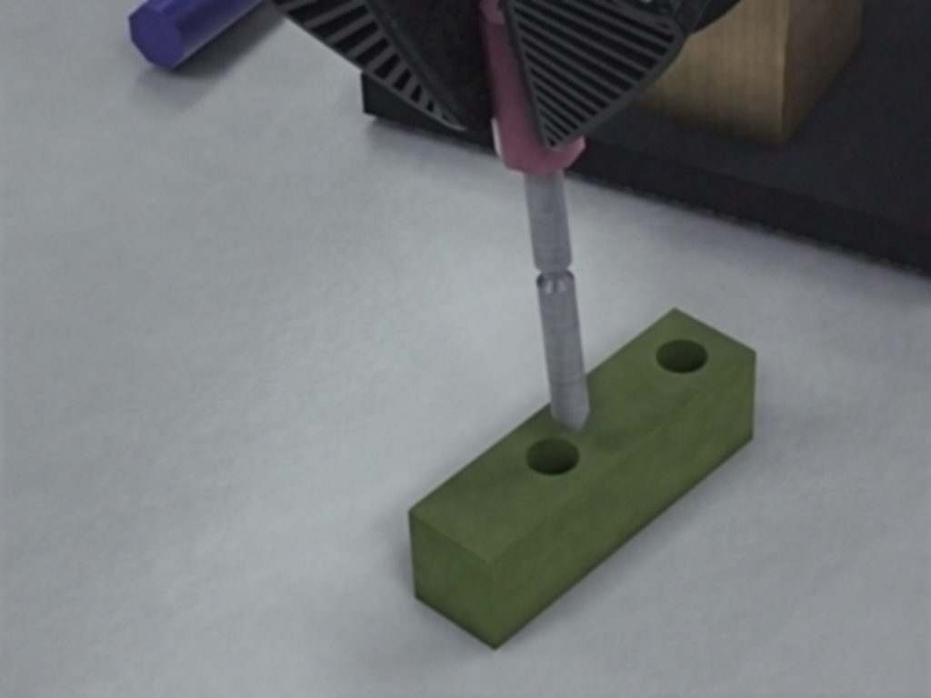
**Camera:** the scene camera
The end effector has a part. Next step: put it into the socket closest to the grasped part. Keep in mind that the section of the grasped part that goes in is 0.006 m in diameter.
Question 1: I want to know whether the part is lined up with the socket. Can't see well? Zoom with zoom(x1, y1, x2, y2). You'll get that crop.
zoom(470, 270, 730, 530)
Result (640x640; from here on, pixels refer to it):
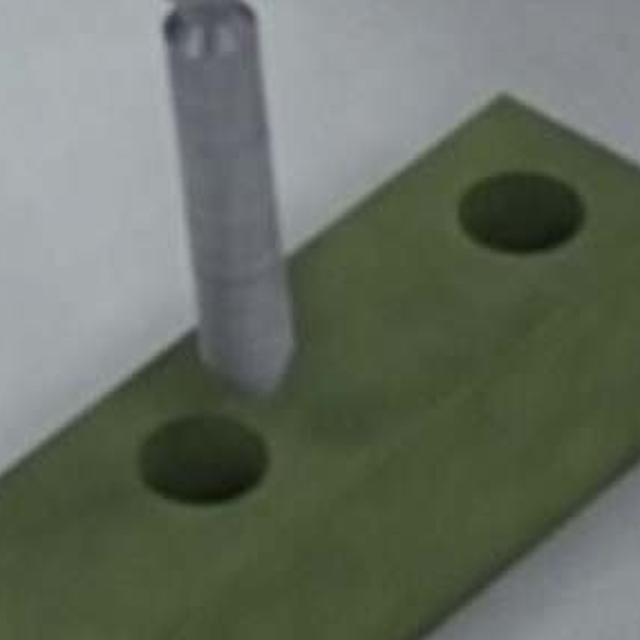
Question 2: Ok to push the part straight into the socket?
No. Swing the part's top 4° to the right, pivoting on its leading end. Shift the part 3.3 mm to the left. Then slide it straight in.
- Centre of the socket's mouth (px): [202, 460]
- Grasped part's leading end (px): [251, 385]
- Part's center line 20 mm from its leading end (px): [224, 153]
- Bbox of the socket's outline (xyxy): [135, 414, 269, 506]
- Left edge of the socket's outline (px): [135, 461]
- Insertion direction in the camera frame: [0.05, 0.76, 0.65]
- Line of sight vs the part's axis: 48°
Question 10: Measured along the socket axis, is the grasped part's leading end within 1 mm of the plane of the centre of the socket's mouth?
No
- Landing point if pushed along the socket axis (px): [253, 461]
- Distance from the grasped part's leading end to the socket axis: 3.3 mm
